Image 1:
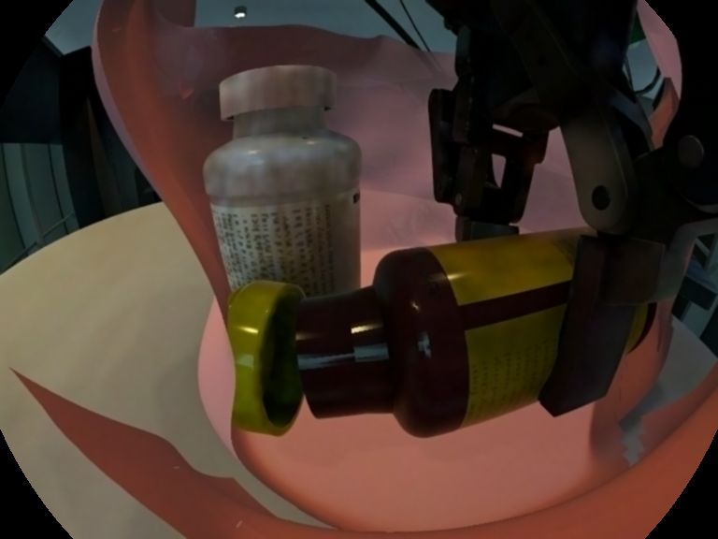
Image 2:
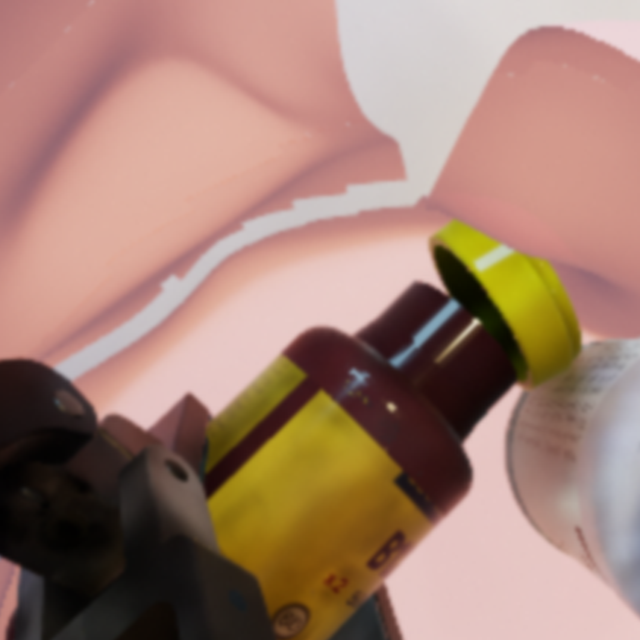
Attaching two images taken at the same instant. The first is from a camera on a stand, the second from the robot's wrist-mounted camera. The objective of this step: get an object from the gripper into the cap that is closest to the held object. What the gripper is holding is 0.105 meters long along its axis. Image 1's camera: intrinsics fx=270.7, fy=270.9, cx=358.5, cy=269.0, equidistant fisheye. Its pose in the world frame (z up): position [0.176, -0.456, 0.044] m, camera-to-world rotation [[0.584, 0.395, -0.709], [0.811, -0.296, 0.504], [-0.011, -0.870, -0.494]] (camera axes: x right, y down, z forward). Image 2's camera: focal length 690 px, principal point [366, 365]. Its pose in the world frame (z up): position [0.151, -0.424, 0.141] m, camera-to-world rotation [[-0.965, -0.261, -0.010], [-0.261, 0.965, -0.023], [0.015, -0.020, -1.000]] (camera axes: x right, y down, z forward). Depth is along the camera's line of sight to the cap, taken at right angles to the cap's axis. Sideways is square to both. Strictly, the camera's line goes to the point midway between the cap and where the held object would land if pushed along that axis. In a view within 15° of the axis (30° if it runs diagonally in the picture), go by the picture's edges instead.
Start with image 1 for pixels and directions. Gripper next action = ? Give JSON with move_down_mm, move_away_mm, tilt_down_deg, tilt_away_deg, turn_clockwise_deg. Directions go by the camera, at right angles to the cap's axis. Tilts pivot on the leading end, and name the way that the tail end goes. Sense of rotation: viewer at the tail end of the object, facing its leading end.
{"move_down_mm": 1.2, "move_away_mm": -1.2, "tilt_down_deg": 13, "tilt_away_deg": -3, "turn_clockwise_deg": 0}
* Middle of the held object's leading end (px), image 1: [312, 358]
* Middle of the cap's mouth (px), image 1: [290, 360]
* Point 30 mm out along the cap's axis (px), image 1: [409, 370]
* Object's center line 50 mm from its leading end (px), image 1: [494, 325]
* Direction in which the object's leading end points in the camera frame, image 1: [-0.99, 0.14, -0.03]
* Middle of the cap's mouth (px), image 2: [478, 314]
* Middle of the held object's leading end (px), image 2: [462, 334]
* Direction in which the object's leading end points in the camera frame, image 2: [0.71, -0.70, 0.13]
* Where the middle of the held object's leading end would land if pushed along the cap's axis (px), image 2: [482, 321]
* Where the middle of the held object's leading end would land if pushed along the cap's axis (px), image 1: [292, 356]
